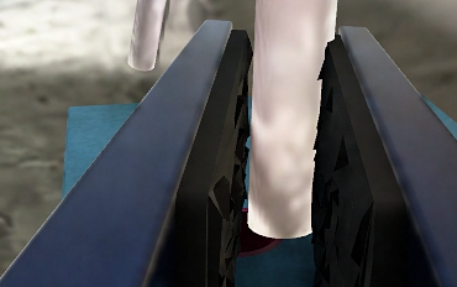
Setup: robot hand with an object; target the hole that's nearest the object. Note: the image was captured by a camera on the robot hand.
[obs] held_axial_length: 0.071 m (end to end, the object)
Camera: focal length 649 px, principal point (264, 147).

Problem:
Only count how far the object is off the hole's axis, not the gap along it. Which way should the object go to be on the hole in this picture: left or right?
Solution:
left

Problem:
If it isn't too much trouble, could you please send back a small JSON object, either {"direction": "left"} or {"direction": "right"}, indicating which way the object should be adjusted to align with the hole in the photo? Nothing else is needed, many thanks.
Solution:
{"direction": "left"}

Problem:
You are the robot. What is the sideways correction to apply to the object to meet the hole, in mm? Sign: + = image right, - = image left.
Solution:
-6.4 mm

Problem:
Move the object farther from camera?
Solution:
Yes

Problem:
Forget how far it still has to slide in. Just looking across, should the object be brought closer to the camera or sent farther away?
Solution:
farther away

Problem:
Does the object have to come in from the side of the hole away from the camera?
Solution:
No

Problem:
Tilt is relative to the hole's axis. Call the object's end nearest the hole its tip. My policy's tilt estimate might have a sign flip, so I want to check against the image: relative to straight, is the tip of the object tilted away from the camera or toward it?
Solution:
The tip is tilted toward the camera.

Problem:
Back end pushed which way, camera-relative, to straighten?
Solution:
Toward the camera.
